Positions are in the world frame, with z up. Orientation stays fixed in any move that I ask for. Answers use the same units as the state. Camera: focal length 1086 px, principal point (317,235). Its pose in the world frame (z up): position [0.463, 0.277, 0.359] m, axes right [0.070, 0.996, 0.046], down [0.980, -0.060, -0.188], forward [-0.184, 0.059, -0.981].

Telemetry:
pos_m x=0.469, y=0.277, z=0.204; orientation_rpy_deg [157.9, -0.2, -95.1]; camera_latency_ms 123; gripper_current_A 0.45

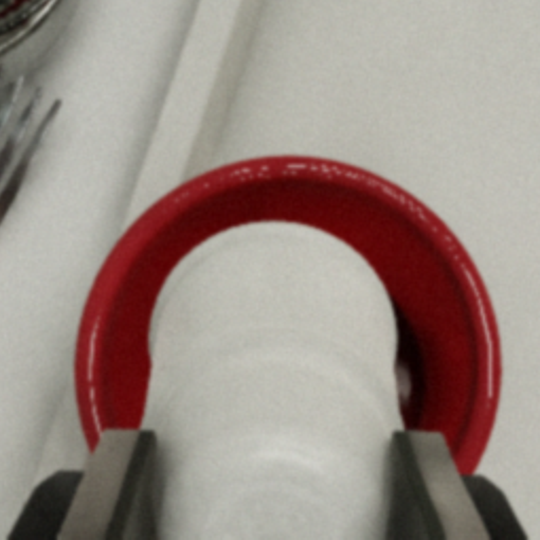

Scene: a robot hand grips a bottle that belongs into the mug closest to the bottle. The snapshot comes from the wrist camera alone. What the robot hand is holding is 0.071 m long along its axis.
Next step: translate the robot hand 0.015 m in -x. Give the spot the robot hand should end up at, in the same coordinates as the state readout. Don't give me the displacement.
x=0.454, y=0.277, z=0.204
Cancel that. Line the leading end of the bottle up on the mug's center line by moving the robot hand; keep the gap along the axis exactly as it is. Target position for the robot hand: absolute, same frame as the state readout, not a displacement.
x=0.471, y=0.280, z=0.204
